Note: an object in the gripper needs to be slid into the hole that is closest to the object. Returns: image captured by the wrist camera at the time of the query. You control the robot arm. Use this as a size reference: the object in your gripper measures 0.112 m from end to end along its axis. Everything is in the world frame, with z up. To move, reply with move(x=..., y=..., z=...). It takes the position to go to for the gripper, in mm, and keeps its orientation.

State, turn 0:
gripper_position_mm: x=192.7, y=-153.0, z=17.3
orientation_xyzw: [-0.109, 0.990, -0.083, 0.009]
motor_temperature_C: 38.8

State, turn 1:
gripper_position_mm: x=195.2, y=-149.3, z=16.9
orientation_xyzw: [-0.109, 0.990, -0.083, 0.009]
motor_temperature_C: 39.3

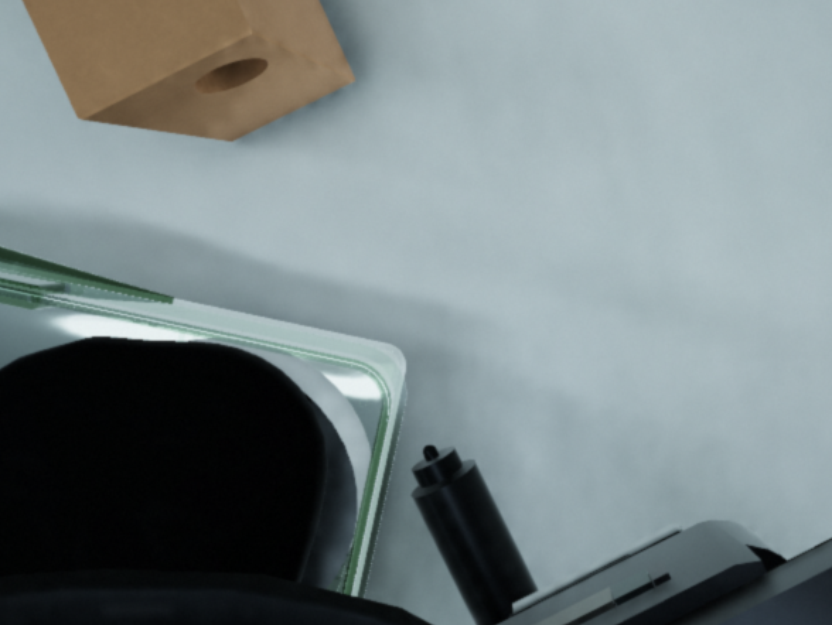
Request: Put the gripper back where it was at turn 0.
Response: move(x=192.7, y=-153.0, z=17.3)
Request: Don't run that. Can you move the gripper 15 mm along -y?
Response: move(x=195.2, y=-164.3, z=16.9)
